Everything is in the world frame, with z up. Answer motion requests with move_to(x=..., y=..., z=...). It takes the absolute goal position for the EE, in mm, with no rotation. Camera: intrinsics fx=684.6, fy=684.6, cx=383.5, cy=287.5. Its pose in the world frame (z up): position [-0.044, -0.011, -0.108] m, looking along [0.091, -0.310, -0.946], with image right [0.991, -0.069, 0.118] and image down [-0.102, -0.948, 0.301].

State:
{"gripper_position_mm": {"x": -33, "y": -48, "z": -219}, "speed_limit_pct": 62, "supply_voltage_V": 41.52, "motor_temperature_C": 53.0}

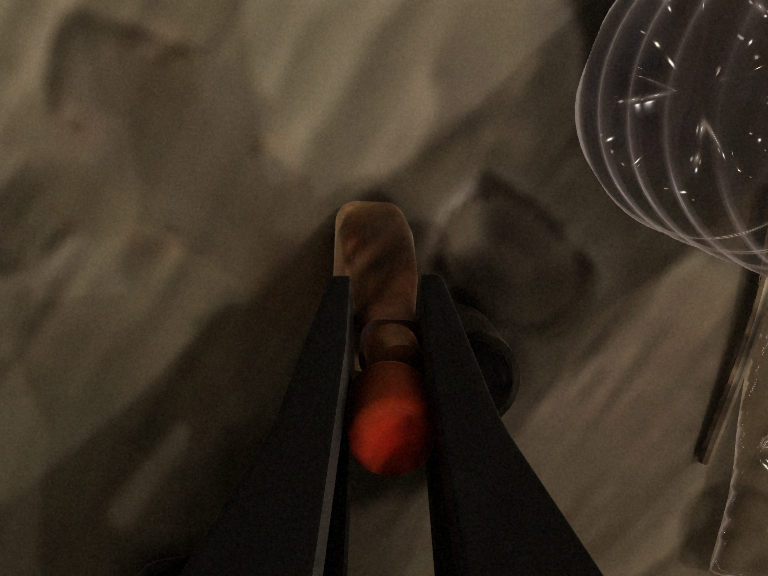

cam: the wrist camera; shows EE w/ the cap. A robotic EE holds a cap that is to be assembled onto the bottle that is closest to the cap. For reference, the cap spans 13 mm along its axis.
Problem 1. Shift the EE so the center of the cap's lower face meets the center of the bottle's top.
move_to(x=-31, y=-46, z=-222)
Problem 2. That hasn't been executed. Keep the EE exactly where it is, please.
move_to(x=-33, y=-48, z=-219)
